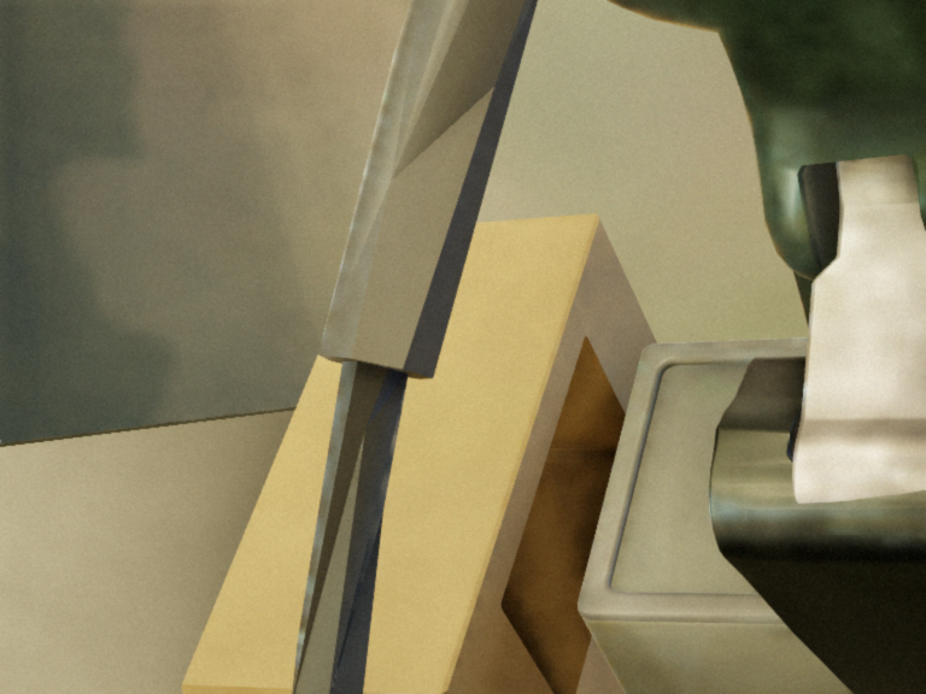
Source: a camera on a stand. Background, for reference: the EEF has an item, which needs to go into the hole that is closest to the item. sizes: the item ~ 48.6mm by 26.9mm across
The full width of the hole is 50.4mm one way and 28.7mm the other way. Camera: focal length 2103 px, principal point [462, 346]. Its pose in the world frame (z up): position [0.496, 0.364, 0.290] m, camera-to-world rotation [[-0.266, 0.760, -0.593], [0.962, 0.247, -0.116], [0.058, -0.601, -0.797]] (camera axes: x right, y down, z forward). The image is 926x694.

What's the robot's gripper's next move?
It's lined up and straight, so slide it straight in.
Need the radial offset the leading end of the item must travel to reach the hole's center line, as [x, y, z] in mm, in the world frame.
[0.0, -0.2, 0.5]
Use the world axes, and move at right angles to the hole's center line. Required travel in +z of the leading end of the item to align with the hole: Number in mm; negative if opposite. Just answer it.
0.5
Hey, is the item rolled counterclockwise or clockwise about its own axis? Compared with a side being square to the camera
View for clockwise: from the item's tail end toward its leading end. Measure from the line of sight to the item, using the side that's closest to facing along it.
clockwise
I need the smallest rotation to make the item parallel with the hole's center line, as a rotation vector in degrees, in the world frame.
[1, 0, -1]
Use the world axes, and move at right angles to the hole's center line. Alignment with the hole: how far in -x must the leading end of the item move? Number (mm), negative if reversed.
0.0
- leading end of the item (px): [636, 524]
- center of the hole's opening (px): [577, 522]
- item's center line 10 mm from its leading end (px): [700, 524]
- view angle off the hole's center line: 66 degrees
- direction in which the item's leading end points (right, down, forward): [-0.90, 0.04, 0.43]
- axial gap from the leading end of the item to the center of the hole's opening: 9.4 mm
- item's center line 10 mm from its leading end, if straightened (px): [700, 524]
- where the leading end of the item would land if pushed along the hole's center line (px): [578, 524]
